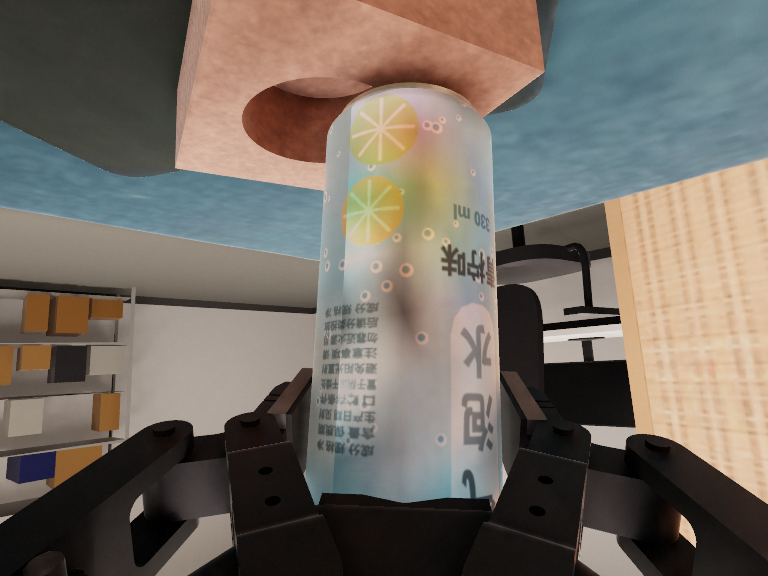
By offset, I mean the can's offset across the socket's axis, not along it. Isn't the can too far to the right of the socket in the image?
Yes

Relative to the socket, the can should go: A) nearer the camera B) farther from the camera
B

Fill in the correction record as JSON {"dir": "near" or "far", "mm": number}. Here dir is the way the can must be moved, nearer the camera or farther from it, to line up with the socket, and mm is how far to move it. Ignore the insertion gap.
{"dir": "far", "mm": 5}

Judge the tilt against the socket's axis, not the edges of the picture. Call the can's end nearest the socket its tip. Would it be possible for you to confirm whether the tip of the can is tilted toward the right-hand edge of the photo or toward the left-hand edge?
It is tilted toward the right-hand edge.

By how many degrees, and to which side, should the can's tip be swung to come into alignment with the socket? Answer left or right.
4.9 degrees, left

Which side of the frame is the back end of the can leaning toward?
Left

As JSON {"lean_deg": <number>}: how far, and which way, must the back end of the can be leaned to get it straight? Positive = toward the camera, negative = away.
{"lean_deg": -3.6}

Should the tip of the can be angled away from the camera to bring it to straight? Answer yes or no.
no

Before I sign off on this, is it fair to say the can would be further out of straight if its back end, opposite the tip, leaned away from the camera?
No
